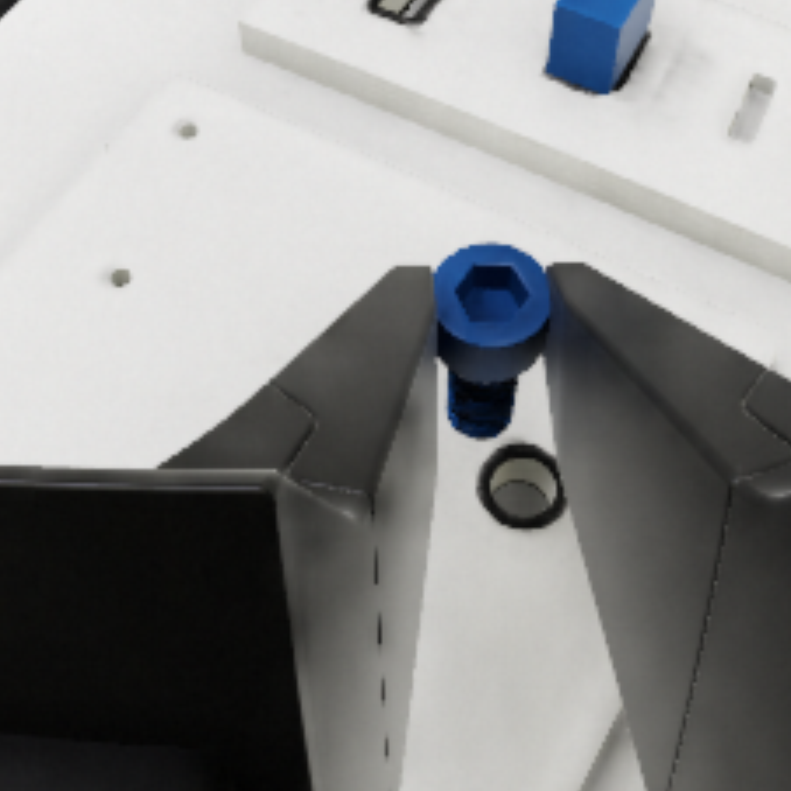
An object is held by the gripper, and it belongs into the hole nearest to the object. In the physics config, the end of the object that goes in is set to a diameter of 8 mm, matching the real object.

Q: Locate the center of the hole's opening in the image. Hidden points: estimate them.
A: (523, 486)
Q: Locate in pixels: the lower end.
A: (479, 411)
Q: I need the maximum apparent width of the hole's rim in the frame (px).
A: 67
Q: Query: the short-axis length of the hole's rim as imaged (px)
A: 60
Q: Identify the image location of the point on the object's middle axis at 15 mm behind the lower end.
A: (485, 353)
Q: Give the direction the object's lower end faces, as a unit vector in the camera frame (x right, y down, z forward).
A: [0.00, 0.60, 0.80]
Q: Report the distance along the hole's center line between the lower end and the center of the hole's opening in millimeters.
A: 15.0 mm
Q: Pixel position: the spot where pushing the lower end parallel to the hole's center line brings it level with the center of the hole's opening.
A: (474, 459)
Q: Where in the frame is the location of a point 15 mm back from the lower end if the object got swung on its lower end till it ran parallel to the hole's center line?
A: (485, 352)
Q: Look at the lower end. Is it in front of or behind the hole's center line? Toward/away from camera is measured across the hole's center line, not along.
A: Behind
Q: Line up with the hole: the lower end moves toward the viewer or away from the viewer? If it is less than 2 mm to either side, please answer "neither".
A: Toward
